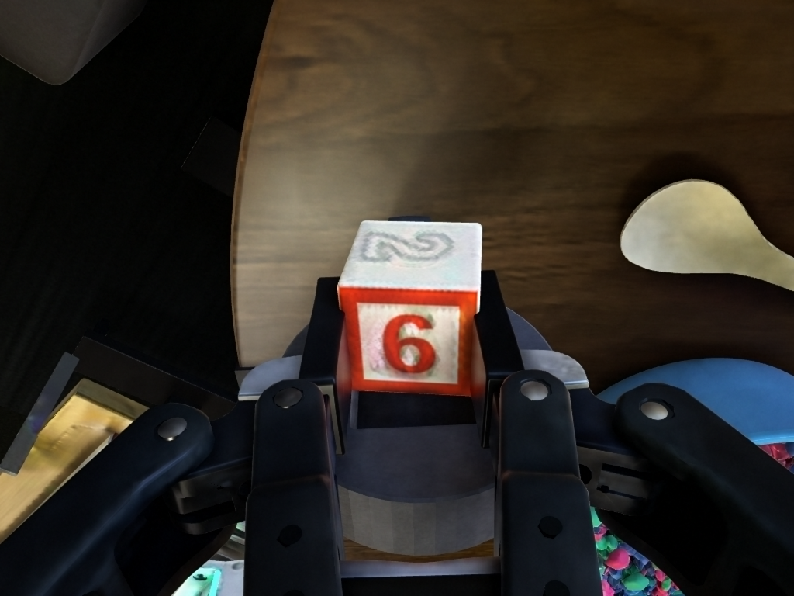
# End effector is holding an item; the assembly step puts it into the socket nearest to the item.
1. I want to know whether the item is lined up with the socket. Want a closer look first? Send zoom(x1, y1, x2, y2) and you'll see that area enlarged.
zoom(310, 180, 570, 440)
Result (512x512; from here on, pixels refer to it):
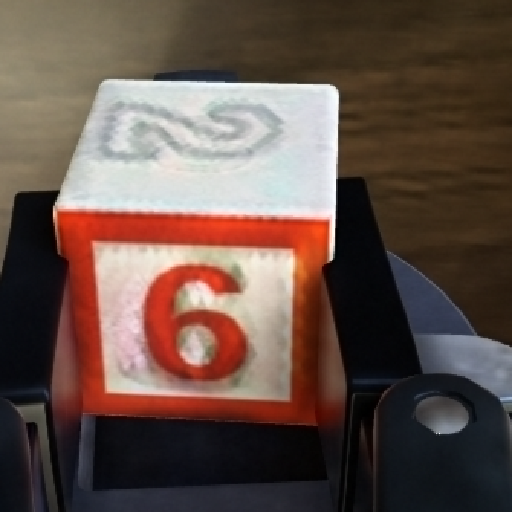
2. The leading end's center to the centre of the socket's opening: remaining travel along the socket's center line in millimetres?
7.5 mm
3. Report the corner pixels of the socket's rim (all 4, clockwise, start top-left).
(88, 295), (326, 288), (357, 482), (77, 490)
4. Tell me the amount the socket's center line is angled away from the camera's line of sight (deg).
43.4 deg
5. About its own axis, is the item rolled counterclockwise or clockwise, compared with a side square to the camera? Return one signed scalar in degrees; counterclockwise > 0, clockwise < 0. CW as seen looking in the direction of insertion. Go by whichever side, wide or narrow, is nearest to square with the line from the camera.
-6.3
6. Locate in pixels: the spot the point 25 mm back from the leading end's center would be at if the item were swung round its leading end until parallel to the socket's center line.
(209, 185)
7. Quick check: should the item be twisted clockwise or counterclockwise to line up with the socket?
counterclockwise
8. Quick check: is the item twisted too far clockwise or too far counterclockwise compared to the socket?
clockwise
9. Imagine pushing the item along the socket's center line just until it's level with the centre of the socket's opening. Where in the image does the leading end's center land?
(211, 383)
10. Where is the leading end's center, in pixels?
(211, 342)
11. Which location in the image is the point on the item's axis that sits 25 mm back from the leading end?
(208, 173)
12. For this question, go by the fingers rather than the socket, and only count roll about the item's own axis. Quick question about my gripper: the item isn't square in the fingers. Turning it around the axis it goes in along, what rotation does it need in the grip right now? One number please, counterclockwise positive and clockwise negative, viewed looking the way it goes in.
7.7°
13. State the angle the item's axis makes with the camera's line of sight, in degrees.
50.9 deg
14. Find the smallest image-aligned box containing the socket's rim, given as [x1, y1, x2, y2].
[77, 288, 357, 490]
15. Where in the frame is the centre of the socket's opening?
(212, 381)
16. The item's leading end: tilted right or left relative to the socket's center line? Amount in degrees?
right, 0.2 deg
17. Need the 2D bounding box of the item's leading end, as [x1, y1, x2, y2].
[73, 266, 331, 433]
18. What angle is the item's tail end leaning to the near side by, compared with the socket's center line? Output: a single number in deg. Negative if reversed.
-5.6
